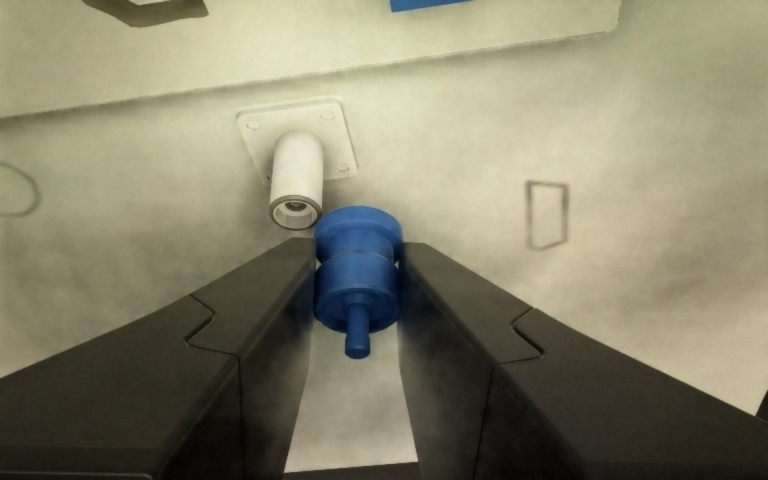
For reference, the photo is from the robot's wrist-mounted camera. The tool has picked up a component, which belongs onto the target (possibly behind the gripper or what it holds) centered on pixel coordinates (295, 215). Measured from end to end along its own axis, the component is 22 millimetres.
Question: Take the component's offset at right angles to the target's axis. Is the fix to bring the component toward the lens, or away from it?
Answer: Toward the lens, 2.3 mm.
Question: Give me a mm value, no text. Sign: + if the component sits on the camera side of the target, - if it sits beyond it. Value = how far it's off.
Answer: -2.3
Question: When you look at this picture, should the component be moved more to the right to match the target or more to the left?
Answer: left
